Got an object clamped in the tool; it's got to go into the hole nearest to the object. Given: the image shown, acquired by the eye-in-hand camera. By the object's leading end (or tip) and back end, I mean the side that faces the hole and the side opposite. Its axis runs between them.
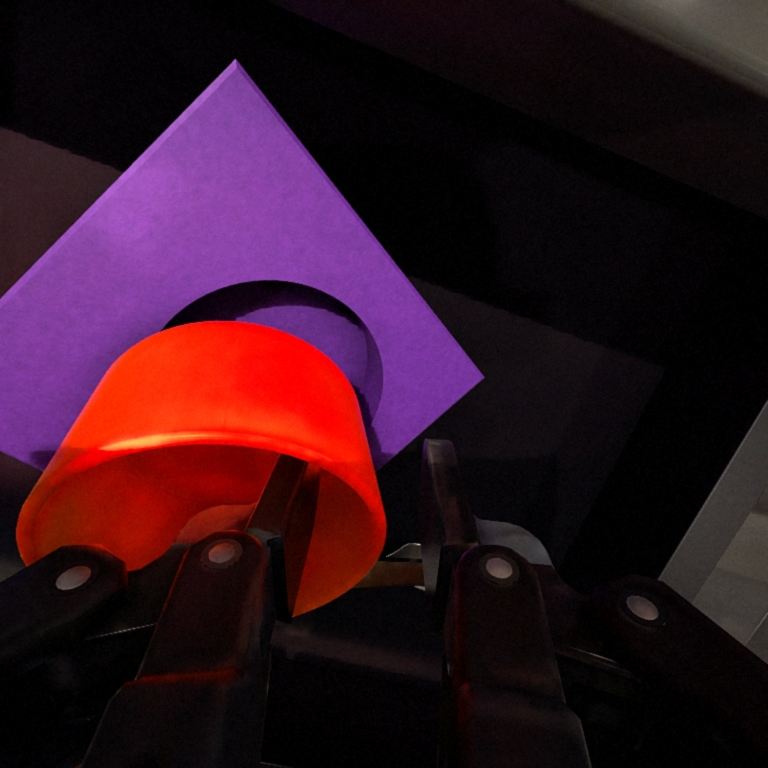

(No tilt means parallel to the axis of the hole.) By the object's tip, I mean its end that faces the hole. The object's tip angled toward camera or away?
toward
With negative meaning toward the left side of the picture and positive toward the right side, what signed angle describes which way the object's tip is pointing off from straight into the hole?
+9°
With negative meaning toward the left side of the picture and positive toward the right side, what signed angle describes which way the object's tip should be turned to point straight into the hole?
-9°
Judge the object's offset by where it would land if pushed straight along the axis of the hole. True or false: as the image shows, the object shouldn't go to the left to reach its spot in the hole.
True
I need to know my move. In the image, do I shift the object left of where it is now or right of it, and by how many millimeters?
Right of it, 9 mm
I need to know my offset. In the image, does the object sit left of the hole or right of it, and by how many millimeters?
Left of it, 9 mm
